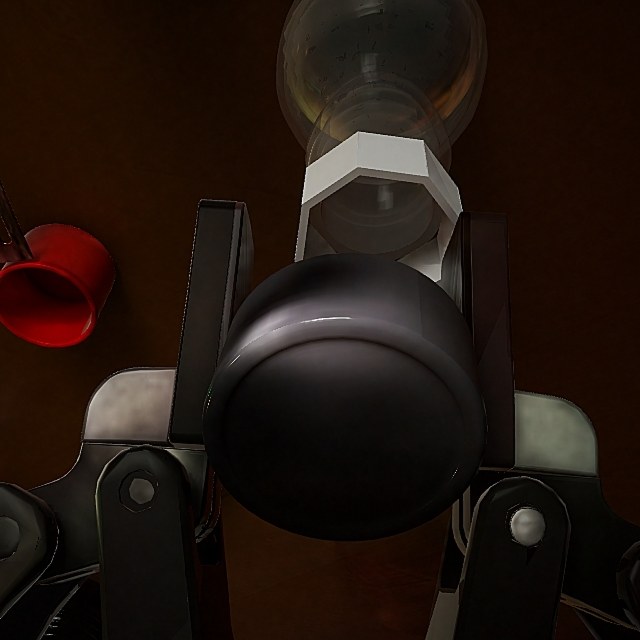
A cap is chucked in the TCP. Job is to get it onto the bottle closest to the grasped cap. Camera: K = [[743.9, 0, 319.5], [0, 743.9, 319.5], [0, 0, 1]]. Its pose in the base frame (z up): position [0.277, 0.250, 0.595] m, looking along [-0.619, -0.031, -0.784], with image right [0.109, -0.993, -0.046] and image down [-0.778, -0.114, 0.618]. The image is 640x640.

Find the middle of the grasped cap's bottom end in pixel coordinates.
(347, 361)
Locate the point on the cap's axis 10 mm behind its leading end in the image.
(344, 406)
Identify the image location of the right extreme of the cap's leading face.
(474, 363)
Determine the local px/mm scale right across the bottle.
5.7
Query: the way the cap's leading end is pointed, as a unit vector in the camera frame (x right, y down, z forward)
[0.07, -0.53, 0.84]
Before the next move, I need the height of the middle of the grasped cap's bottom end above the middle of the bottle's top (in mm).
31
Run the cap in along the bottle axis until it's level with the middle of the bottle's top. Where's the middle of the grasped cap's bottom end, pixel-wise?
(350, 243)
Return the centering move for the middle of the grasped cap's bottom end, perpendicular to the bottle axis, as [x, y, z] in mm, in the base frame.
[0.4, -4.7, 0.0]
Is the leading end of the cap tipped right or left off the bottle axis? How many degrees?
1° right
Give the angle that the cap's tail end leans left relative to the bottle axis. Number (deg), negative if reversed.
+1
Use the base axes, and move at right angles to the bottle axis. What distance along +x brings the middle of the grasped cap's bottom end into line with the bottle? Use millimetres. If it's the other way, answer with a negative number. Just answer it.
0
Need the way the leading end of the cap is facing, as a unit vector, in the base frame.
[-0.10, -0.04, -0.99]
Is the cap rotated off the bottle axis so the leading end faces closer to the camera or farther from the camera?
farther
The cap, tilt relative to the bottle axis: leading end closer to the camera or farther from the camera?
farther
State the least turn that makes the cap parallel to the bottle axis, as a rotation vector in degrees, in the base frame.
[2, -6, 0]
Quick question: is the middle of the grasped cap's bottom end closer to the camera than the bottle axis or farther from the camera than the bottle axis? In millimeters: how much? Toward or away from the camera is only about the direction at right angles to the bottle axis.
0 mm
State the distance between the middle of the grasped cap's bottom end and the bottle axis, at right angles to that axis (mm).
5
